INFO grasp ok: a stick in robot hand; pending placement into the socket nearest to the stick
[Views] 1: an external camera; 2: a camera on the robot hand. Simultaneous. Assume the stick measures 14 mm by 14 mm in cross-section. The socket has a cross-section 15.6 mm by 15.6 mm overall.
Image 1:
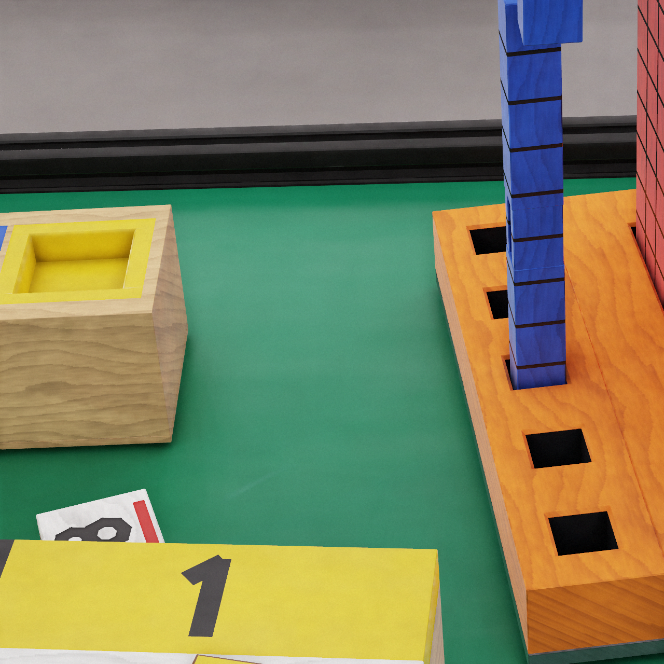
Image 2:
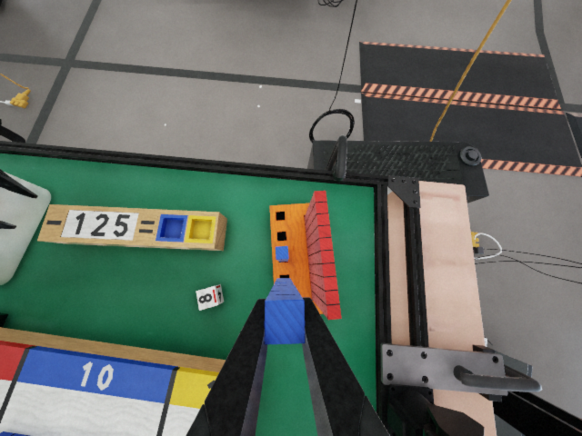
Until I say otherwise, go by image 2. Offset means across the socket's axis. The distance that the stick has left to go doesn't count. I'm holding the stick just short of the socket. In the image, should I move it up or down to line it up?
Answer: down

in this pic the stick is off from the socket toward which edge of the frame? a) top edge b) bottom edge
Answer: a

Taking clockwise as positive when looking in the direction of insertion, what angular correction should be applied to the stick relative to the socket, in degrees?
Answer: -4°
